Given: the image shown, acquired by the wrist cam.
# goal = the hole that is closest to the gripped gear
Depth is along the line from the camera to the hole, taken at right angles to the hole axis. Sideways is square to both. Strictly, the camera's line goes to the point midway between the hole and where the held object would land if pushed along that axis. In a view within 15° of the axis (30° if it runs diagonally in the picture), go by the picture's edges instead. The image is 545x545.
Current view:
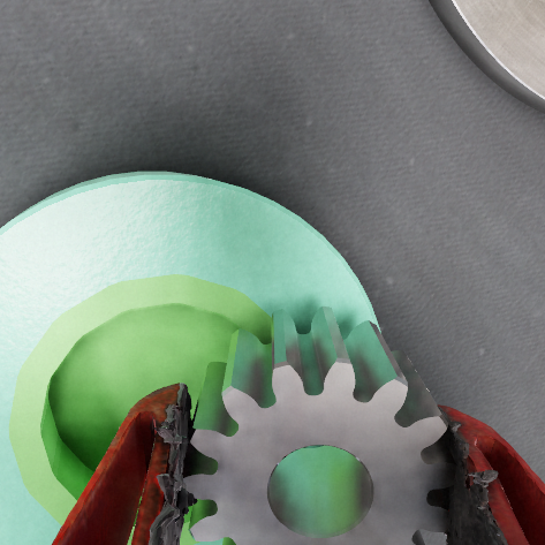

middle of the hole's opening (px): [166, 419]
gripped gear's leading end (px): [308, 411]
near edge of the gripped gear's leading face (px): [264, 313]
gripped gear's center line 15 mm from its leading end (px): [314, 454]
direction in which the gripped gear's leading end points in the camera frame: [0.05, -0.24, 0.97]
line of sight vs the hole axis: 26°
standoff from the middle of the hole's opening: 7.1 mm
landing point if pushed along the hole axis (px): [296, 396]
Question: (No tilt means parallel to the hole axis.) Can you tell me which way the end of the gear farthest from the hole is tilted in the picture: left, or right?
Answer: Left
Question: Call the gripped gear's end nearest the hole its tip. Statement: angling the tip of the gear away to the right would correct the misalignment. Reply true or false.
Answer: false
